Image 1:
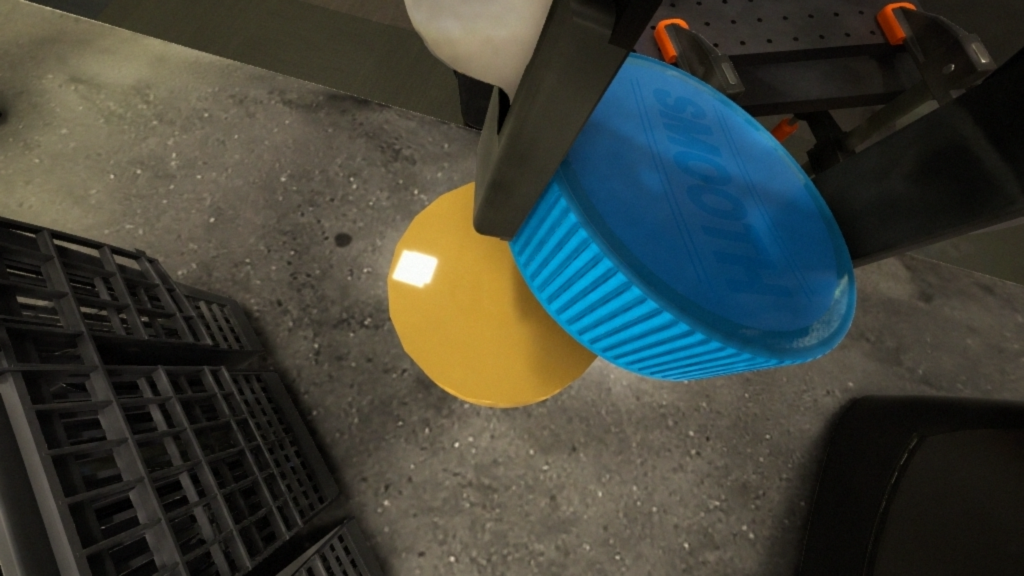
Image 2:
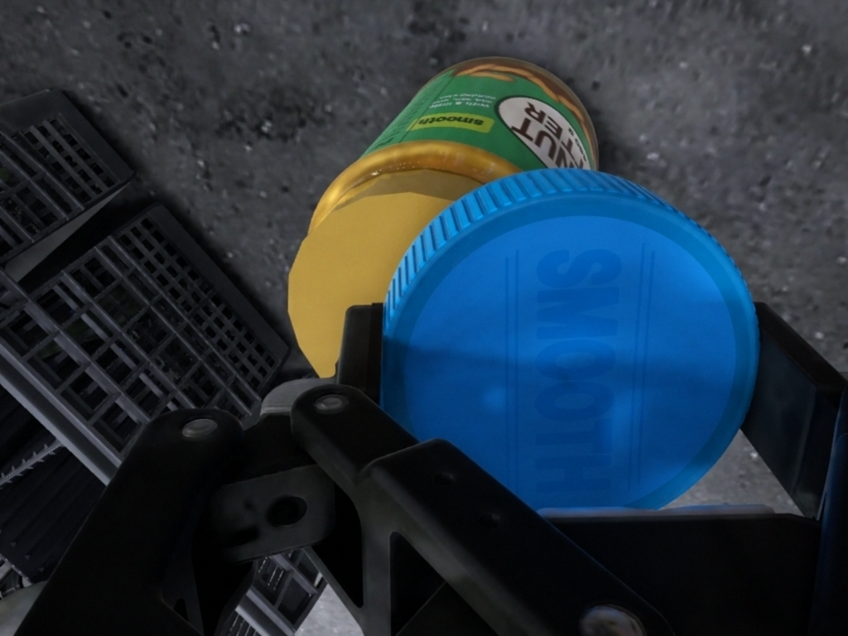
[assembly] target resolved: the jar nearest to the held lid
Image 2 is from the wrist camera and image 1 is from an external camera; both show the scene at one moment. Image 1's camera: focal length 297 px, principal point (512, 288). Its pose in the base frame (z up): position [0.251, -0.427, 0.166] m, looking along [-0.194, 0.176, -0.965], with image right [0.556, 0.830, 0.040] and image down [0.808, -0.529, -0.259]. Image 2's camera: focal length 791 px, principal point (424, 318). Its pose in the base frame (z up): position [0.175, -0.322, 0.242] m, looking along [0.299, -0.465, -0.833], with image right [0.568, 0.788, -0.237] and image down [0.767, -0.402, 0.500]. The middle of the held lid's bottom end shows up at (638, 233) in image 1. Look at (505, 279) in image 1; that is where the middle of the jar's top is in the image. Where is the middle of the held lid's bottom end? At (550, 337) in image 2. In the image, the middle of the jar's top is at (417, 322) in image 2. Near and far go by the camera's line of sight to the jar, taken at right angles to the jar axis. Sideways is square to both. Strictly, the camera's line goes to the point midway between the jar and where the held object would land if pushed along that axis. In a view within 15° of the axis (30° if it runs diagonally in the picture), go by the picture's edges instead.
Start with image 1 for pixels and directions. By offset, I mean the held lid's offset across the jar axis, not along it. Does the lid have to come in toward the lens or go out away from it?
in
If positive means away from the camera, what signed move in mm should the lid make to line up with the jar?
-25 mm
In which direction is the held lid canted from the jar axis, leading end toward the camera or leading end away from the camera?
toward
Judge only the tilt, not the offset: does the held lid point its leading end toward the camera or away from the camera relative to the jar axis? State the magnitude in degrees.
toward, 17 degrees
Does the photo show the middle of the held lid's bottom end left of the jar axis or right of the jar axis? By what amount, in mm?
right, 23 mm
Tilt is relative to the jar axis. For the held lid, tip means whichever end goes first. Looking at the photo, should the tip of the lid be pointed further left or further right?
It should be pointed further right.
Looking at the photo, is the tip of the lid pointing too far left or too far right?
It's pointing too far left.
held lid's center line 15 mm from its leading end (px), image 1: (686, 192)
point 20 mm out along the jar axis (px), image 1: (507, 253)
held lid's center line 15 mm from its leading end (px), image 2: (564, 366)
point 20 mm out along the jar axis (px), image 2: (394, 368)
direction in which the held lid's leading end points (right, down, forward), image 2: [-0.03, -0.36, 0.93]
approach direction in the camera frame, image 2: [0.24, -0.50, 0.83]
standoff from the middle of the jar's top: 14 mm
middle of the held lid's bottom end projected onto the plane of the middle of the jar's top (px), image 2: (556, 304)
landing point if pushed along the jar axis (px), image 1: (616, 253)
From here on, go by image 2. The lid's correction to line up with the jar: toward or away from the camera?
Away
